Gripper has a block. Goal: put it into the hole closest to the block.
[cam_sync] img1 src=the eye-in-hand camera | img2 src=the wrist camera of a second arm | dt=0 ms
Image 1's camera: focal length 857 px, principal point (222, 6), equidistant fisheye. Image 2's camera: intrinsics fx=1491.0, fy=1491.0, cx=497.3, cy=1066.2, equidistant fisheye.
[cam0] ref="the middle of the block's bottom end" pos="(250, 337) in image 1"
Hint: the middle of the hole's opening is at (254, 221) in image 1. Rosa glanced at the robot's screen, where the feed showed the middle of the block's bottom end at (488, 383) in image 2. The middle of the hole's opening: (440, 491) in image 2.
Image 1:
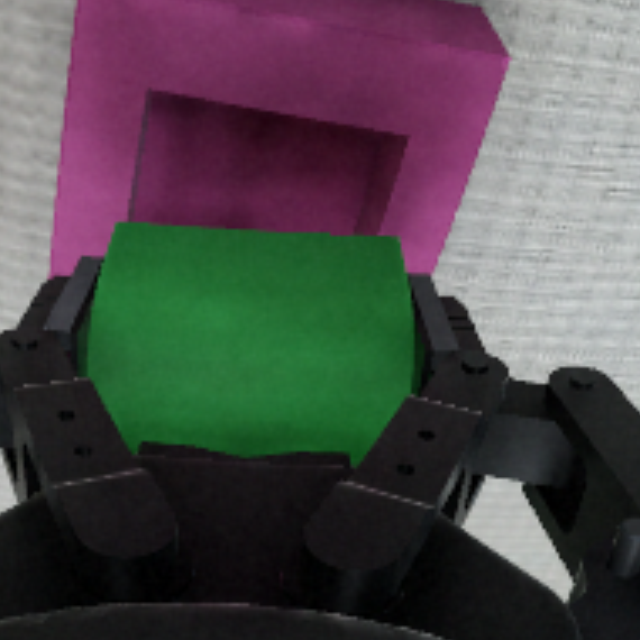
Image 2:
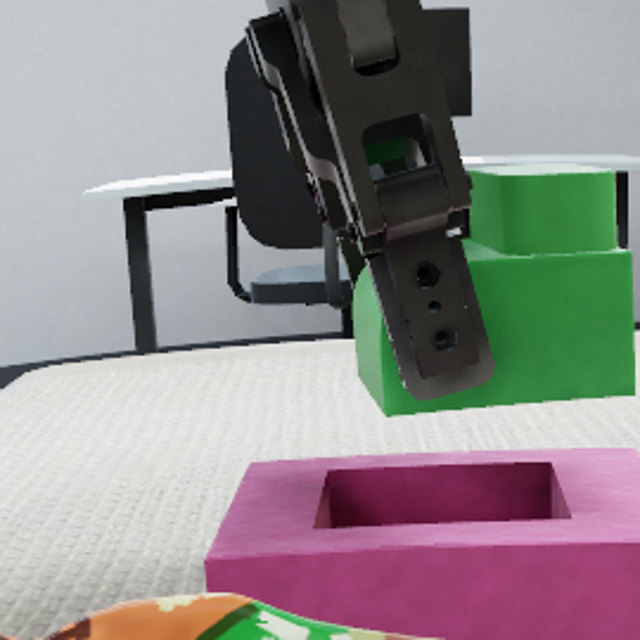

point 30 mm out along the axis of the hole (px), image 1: (250, 296)
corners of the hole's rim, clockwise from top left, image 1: (146, 88), (410, 135), (344, 329), (116, 291)
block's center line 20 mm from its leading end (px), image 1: (247, 395)
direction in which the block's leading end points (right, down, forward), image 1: [0.06, -0.33, 0.94]
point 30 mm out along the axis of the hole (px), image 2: (437, 384)
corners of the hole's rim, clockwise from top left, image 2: (327, 470), (552, 461), (572, 519), (312, 529)
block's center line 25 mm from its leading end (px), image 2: (483, 292)
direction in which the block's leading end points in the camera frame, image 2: [0.05, 0.80, 0.60]
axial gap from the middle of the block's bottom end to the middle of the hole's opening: 29.3 mm
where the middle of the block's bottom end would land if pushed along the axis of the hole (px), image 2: (490, 487)
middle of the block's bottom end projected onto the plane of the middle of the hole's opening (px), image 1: (254, 262)
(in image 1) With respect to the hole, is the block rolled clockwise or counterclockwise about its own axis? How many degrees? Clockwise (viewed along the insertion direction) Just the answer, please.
8 degrees counterclockwise
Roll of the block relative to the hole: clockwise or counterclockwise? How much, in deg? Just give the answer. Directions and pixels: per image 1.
8 degrees counterclockwise
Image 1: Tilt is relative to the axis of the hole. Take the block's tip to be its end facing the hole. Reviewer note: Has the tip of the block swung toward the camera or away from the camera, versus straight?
The tip has swung 2° away from the camera.
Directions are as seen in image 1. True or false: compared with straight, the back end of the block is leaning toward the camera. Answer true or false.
true
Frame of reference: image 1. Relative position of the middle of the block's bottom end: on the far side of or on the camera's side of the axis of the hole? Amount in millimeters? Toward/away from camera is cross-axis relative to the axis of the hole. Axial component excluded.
13.8 mm to the far side
